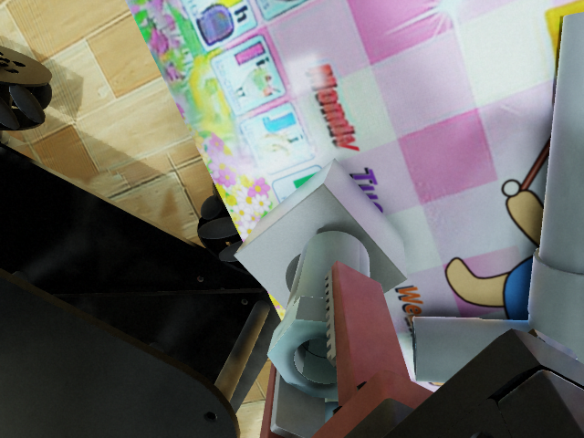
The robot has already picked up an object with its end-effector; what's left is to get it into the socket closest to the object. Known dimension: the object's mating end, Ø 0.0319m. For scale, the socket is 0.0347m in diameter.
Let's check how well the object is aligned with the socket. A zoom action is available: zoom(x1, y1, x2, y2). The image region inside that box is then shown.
zoom(180, 110, 500, 430)
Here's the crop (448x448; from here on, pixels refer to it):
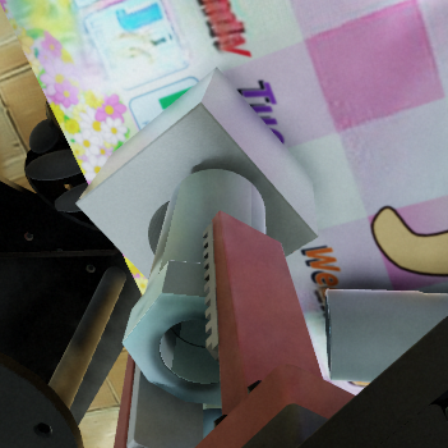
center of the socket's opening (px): (194, 238)
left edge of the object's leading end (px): (169, 201)
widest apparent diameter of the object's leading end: 97 px
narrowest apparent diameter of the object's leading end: 83 px
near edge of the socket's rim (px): (204, 197)
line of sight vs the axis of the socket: 31 deg
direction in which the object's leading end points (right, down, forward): [0.15, -0.41, 0.90]

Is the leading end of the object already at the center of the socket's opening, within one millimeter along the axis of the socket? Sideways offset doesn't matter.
no
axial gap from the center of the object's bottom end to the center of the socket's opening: 11 mm
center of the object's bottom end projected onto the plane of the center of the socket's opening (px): (219, 197)
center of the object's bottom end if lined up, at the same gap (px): (190, 255)
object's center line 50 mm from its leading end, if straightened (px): (195, 304)

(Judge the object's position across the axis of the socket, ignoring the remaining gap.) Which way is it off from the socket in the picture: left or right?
Right

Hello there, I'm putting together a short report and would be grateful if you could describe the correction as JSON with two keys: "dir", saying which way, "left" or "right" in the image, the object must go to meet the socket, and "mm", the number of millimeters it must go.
{"dir": "left", "mm": 5}

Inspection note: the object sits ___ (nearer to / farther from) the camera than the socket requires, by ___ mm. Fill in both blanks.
Nearer to, 19 mm

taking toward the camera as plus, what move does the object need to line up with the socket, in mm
-19 mm

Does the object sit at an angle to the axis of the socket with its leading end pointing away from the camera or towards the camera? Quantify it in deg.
towards, 2 deg

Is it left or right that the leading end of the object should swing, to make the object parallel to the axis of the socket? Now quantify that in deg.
right, 3 deg
